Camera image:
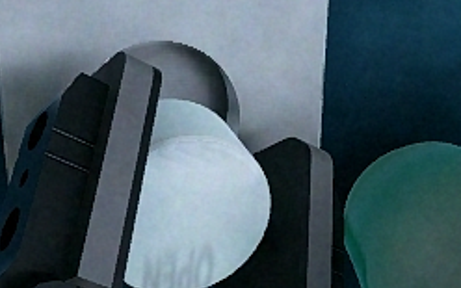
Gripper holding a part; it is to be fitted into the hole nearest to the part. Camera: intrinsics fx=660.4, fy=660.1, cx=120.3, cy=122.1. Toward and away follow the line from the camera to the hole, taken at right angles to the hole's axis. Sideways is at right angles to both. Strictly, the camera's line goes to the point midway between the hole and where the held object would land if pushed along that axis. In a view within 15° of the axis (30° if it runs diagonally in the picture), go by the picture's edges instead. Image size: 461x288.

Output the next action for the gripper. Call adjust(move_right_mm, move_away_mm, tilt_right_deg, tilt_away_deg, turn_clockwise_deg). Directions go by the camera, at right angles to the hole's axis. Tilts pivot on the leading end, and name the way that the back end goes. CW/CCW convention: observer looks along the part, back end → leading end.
adjust(3.1, -5.3, -4, -8, 0)
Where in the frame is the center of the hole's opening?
[157, 123]
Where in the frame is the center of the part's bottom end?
[160, 175]
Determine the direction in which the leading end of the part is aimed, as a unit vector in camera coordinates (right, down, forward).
[-0.20, -0.39, 0.90]
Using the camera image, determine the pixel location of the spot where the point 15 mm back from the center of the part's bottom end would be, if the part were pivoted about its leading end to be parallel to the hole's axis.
[173, 210]
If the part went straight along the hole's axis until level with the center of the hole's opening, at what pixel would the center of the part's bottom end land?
[152, 152]
